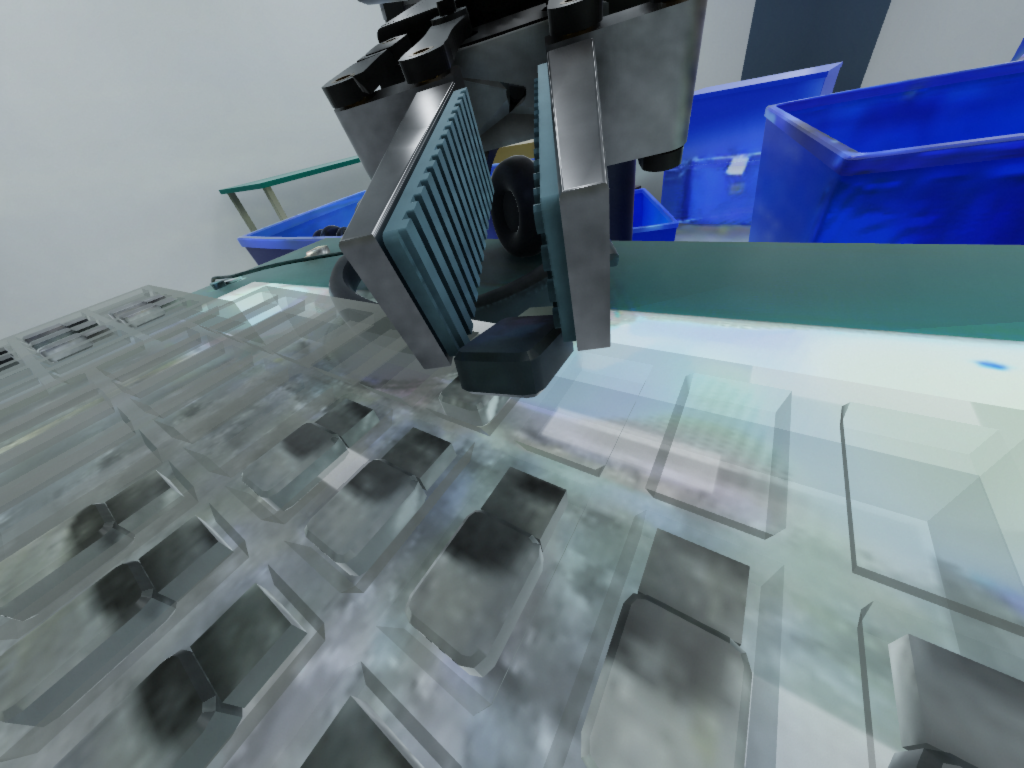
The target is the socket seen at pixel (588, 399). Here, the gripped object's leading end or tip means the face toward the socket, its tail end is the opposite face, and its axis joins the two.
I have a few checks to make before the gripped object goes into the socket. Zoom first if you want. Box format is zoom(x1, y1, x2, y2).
zoom(360, 290, 720, 650)
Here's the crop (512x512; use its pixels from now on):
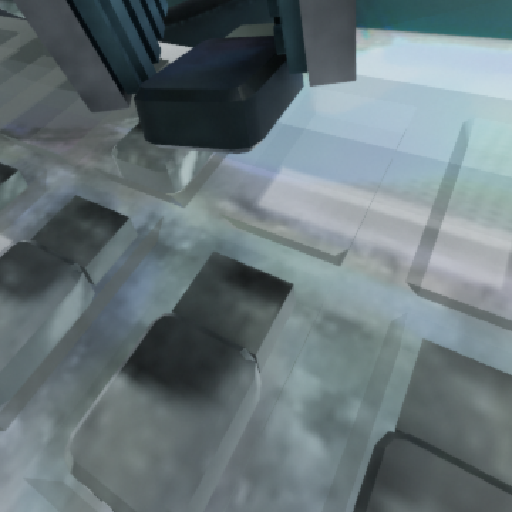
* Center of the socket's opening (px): (324, 156)
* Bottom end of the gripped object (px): (246, 99)
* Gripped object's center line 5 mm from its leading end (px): (240, 62)
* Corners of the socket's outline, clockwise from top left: (311, 87), (417, 107), (344, 258), (218, 212)
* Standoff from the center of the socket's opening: 18.3 mm
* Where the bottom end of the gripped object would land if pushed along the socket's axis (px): (262, 195)
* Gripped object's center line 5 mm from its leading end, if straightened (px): (240, 66)

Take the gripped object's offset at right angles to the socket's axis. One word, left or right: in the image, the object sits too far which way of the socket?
left

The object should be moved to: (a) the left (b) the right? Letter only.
b

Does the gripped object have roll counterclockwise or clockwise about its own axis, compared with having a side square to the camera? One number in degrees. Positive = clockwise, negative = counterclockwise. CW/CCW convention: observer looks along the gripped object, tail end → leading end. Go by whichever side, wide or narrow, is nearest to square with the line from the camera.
27

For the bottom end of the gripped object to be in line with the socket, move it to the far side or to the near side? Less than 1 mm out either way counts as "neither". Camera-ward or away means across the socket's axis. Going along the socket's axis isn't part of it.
Far side

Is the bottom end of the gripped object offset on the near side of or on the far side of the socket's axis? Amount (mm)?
Near side, 7.6 mm

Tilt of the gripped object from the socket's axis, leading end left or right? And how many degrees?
Right, 1°

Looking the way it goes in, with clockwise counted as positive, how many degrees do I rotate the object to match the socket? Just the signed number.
+8

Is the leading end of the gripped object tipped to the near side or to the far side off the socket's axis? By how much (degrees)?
Near side, 13°

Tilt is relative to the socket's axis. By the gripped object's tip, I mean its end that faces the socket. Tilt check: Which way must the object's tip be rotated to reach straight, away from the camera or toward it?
The tip must be rotated 13° away from the camera.
